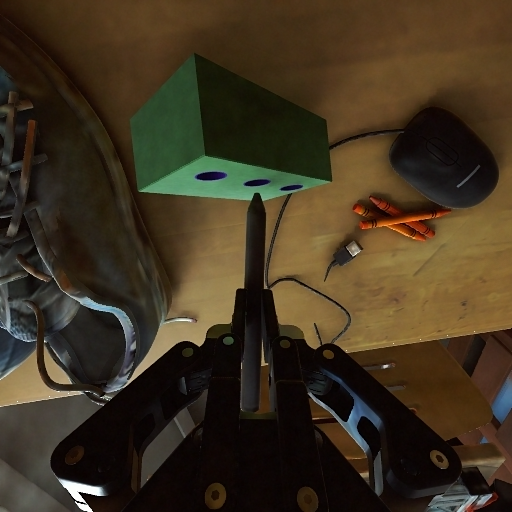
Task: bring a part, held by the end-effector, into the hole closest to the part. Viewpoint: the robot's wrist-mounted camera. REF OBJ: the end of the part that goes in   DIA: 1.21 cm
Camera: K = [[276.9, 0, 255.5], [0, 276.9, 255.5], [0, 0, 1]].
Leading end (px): (257, 192)
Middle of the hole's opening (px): (257, 183)
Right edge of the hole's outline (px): (269, 181)
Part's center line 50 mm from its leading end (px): (254, 273)
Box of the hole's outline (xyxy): [244, 179, 269, 186]
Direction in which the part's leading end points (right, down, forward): [0.03, -1.00, -0.01]
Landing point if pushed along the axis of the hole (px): (256, 183)
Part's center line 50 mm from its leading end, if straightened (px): (265, 273)
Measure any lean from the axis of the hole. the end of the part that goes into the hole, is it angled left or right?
right
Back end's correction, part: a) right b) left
a
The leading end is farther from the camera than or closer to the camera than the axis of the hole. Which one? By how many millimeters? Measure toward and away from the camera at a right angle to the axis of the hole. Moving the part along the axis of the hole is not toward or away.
Unclear from this view: somewhere between 7.0 mm closer and 4.0 mm farther. I'd look again from closer, or from another side.
